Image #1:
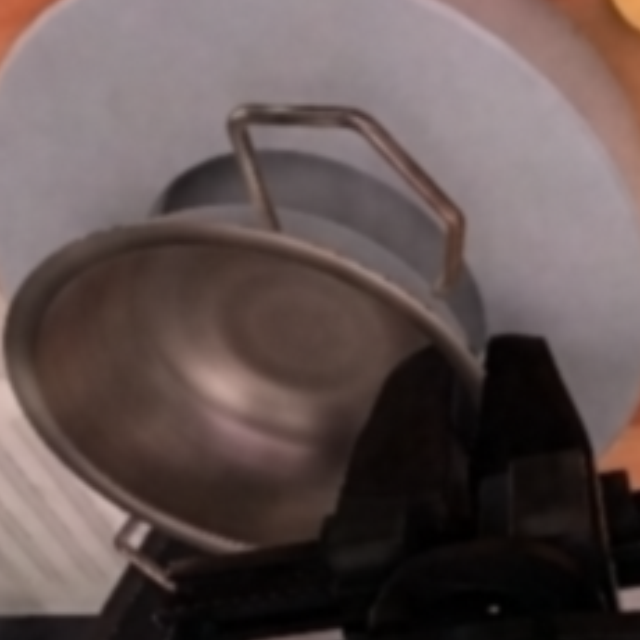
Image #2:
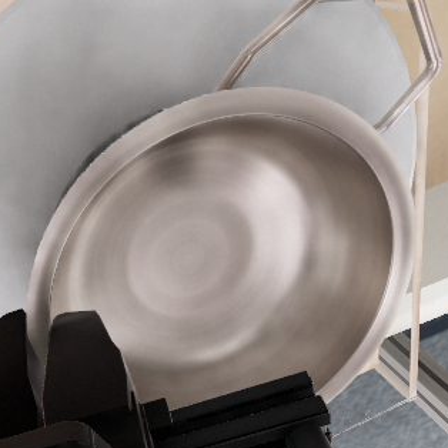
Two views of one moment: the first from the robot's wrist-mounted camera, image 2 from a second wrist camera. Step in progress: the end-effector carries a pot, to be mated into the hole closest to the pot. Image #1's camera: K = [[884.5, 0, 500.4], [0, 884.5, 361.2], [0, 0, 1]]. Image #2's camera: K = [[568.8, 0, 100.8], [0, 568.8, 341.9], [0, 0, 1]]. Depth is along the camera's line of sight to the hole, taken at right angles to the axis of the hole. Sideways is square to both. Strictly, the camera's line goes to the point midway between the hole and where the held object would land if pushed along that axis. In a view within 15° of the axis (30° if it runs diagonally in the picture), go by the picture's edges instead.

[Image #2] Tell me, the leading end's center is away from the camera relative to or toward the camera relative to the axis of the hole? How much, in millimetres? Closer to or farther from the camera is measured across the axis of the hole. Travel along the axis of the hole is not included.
Away, 0.4 mm
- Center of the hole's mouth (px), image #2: [180, 247]
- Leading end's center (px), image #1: [303, 328]
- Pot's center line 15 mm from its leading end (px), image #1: [282, 377]

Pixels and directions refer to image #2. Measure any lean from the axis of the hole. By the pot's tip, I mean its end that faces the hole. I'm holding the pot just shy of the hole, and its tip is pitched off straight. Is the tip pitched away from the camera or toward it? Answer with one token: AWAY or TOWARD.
AWAY
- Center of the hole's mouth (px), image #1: [311, 313]
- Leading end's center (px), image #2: [187, 258]
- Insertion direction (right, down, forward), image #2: [-0.25, -0.56, 0.79]
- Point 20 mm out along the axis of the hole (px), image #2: [208, 280]
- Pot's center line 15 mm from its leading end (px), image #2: [207, 281]
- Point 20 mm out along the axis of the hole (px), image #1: [279, 372]
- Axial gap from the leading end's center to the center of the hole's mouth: 6.0 mm
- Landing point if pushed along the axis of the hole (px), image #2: [179, 249]
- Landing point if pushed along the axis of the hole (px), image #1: [312, 311]
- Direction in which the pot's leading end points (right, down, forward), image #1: [0.11, -0.69, 0.72]
